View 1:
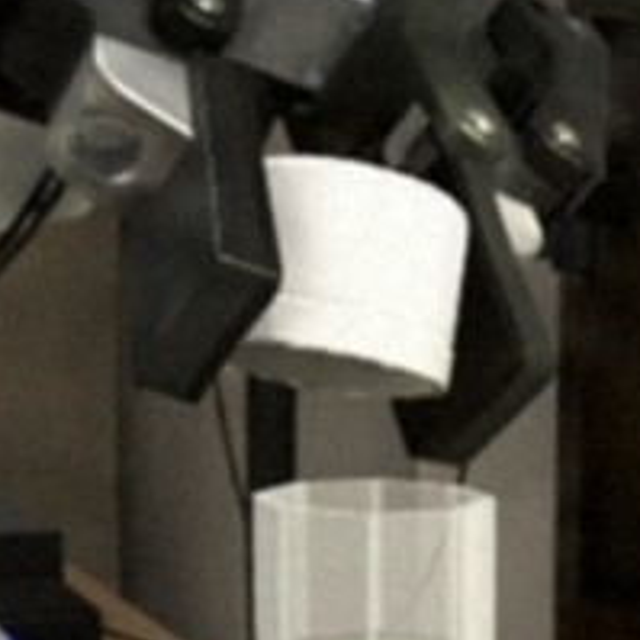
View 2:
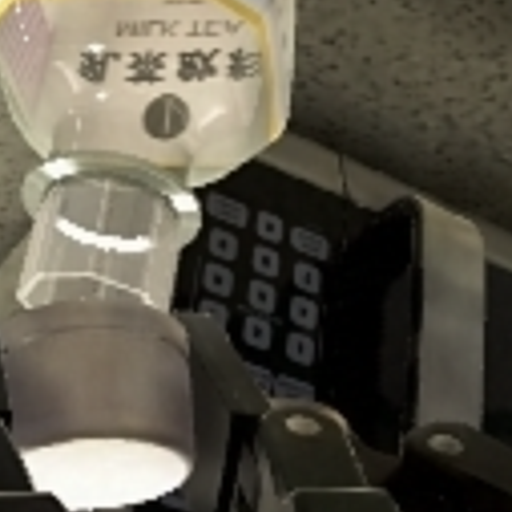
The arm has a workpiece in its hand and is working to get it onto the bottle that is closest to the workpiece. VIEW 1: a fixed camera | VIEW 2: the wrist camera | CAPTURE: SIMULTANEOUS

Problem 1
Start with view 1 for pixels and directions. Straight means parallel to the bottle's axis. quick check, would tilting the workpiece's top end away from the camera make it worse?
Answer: yes
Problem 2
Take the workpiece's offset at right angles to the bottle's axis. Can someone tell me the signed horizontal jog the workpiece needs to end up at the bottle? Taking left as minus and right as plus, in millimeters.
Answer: +7.1 mm
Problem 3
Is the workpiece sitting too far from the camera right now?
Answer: Yes
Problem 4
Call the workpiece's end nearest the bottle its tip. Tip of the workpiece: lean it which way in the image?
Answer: Right
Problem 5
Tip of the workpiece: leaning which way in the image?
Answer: Left
